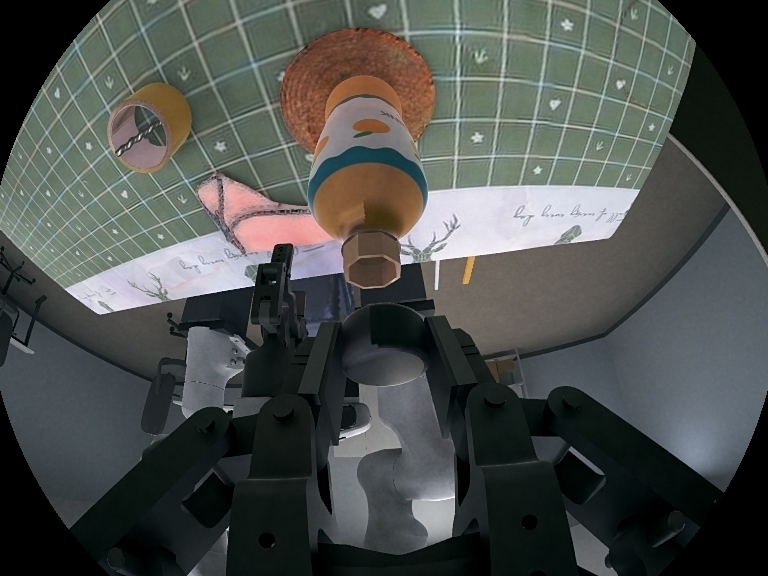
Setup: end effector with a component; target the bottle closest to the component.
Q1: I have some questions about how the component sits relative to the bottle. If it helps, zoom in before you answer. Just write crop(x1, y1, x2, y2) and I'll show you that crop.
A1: crop(290, 220, 470, 400)
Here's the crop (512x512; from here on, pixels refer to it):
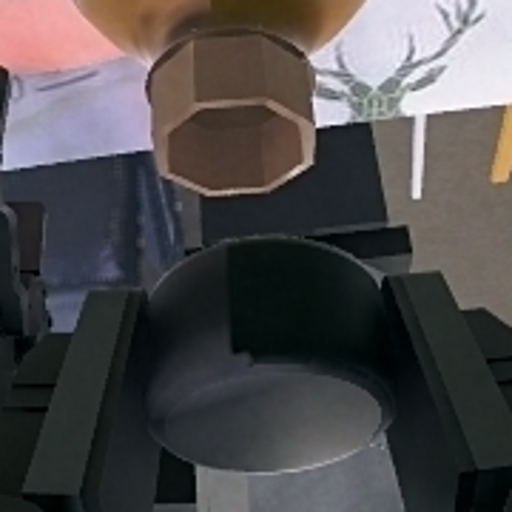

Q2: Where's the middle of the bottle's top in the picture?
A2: (234, 151)

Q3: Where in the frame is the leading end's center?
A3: (264, 305)

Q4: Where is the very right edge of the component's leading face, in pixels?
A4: (378, 296)

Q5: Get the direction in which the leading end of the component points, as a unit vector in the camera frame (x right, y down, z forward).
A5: [-0.06, -0.71, 0.70]

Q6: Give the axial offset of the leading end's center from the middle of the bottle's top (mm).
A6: 24.3

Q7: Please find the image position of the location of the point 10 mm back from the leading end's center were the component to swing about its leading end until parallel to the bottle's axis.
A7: (270, 379)

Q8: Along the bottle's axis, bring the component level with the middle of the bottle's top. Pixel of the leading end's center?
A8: (251, 149)

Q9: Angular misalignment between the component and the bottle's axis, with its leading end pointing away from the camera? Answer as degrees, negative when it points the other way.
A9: 13

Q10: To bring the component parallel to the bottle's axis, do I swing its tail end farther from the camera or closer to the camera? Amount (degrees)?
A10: 13 deg farther

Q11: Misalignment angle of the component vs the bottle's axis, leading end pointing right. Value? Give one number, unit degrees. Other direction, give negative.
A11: 1
